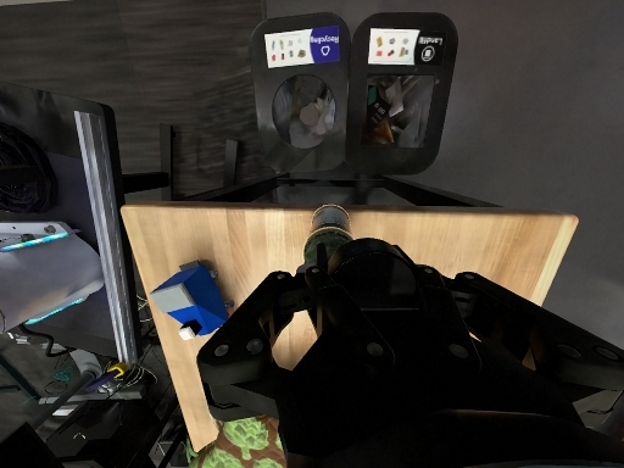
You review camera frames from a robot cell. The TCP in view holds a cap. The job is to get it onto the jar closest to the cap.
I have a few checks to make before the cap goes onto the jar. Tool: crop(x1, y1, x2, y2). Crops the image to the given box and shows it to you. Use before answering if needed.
crop(250, 160, 440, 350)
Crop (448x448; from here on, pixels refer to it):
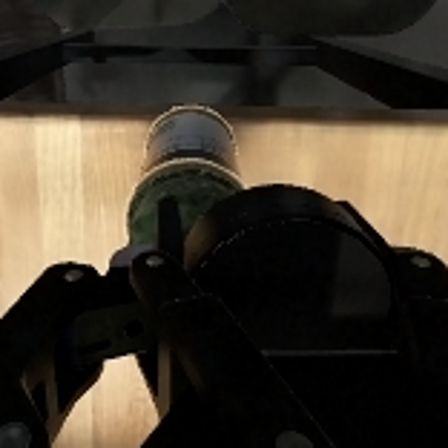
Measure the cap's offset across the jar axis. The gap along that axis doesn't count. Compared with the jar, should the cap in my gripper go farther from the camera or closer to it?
It should go farther from the camera.
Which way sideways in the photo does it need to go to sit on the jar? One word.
left
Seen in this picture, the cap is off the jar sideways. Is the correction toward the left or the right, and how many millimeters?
Toward the left, 23 mm
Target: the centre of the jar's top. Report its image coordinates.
(190, 251)
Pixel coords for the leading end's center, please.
(270, 270)
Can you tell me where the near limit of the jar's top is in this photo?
(180, 193)
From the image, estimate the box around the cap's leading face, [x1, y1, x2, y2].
[178, 183, 364, 347]
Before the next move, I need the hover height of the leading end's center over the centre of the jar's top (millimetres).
26
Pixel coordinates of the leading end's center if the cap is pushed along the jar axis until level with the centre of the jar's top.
(258, 227)
